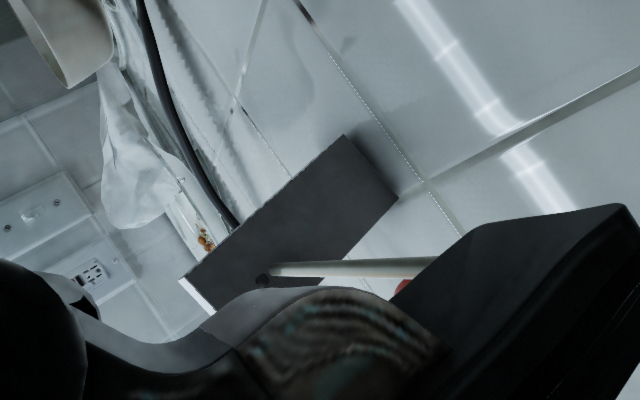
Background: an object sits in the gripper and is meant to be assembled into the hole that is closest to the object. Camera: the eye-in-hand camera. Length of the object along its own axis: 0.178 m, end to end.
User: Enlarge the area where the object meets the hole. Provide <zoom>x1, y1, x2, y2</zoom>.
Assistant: <zoom>230, 230, 330, 330</zoom>
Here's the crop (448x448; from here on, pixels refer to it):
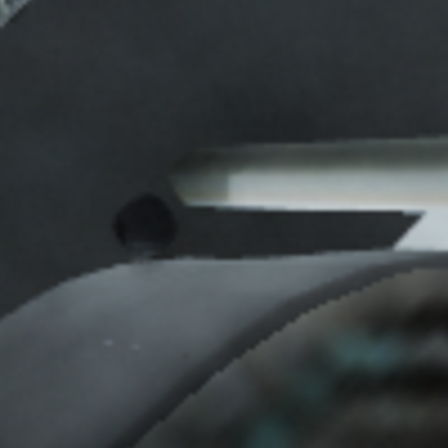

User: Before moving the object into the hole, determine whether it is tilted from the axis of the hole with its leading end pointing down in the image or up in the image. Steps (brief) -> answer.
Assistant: Leading end at (197, 176)
50 mm back along its center line: (419, 174)
If it were straight, that would be at (406, 133)
The difference has a component of 41.3 px down in the image
At about 16.64 px/mm, that's 41.3 / 16.64 = 2.5 mm
Its back end leans asin(2.5 / 50) = 3° that way, so its leading end points up in the image
Final answer: Up

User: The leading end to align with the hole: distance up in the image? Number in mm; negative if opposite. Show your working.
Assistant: Leading end at (197, 176), hole at (145, 226)
Gap along the axis ≈ 4.9 mm
Pushed straight in, it lands at (182, 180)
Its miss has a component of 47.4 px up in the image
Scale that way ≈ 11.91 px/mm
Offset = 47.4 / 11.91 = 4.0 mm
Final answer: -4.0

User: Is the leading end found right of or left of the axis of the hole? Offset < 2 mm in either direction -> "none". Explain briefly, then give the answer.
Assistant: Leading end at (197, 176), hole at (145, 226)
Gap along the axis ≈ 4.9 mm
Pushed straight in, it lands at (182, 180)
Its miss has a component of 35.9 px right
Scale that way ≈ 11.49 px/mm
Offset = 35.9 / 11.49 = 3.1 mm
Final answer: Right
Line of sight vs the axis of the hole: 13°
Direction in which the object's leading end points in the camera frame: [-0.36, 0.14, 0.92]
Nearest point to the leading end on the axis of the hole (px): (159, 225)
